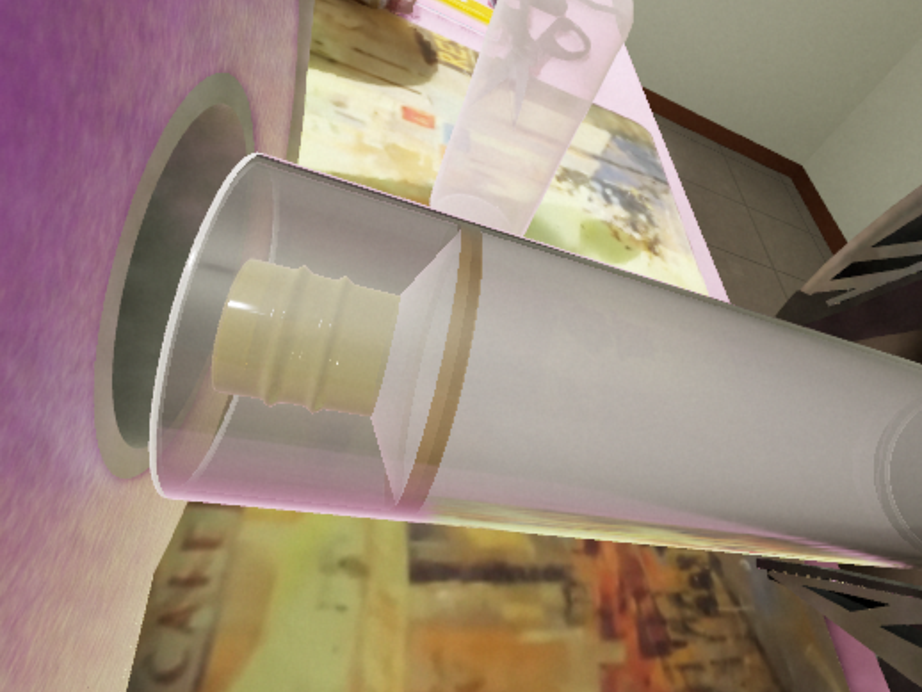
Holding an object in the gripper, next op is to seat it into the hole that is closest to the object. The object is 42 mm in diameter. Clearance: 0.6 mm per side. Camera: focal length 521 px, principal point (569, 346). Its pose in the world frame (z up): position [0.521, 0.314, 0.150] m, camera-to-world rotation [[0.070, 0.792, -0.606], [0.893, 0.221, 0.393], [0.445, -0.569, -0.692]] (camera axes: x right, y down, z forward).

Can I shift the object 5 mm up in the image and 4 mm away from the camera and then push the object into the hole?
Yes. It's already straight, so go ahead.
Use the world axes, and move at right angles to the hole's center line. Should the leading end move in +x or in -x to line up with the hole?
-x
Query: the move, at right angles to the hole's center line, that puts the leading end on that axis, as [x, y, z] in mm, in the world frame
[-6.1, 0.0, -0.3]
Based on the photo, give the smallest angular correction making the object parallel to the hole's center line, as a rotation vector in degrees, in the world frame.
[-1, 0, 1]
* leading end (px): (226, 322)
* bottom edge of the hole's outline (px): (150, 445)
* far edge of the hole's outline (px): (229, 289)
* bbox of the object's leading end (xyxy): [148, 152, 275, 497]
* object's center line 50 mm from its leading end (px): (586, 397)
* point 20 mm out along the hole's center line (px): (360, 316)
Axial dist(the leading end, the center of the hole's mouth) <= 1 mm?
no
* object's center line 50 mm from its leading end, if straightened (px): (583, 396)
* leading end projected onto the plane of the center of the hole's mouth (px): (176, 312)
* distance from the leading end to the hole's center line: 6 mm
